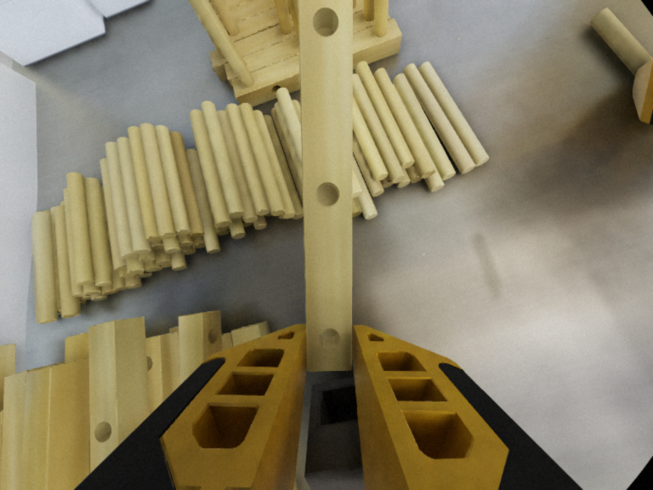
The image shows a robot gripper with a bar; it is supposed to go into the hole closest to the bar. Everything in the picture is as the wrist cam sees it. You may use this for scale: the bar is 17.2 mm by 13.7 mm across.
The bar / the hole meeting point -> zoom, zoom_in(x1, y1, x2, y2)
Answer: zoom_in(180, 160, 510, 490)
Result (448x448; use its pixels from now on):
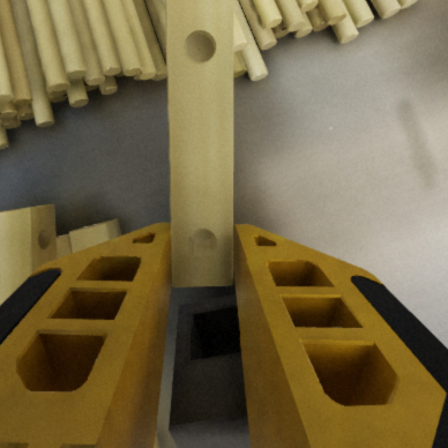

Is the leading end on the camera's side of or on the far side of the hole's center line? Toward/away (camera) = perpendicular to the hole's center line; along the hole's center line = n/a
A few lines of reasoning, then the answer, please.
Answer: Leading end at (201, 272), hole at (218, 330)
Gap along the axis ≈ 21.7 mm
Pushed straight in, it lands at (219, 322)
Its miss has a component of 6.9 px away from the camera
Scale that way ≈ 2.88 px/mm
Offset = 6.9 / 2.88 = 2.4 mm
=> far side

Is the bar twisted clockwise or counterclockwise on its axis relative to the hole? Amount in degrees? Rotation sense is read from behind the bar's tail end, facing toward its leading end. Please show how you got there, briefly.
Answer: Across its leading end, its midline runs from (173, 273) to (230, 271)
Matched to the hole, that would run from (173, 271) to (230, 272)
So it's rolled about 4° counterclockwise
=> counterclockwise, 4°

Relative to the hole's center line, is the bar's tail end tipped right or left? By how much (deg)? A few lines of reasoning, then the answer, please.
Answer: Leading end at (201, 272)
50 mm back along its center line: (200, 108)
If it were straight, that would be at (149, 123)
The difference has a component of 55.3 px right
At about 3.73 px/mm, that's 55.3 / 3.73 = 14.8 mm
Its tail end leans asin(14.8 / 50) = 17° that way, so its leading end points left
=> right, 17°

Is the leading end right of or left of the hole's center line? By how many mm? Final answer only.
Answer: right, 1.2 mm

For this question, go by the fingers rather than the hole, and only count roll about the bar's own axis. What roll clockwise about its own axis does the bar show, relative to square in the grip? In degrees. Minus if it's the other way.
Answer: -2

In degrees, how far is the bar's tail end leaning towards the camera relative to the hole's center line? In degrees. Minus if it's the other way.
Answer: -7

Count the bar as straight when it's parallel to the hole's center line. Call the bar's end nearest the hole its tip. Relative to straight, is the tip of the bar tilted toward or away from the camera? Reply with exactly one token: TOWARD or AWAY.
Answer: TOWARD
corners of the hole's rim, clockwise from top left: (191, 314), (244, 304), (250, 349), (189, 360)
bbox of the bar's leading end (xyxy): [172, 258, 233, 288]
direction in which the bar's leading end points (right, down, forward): [0.01, 0.99, 0.13]
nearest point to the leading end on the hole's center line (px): (200, 279)
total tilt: 19°
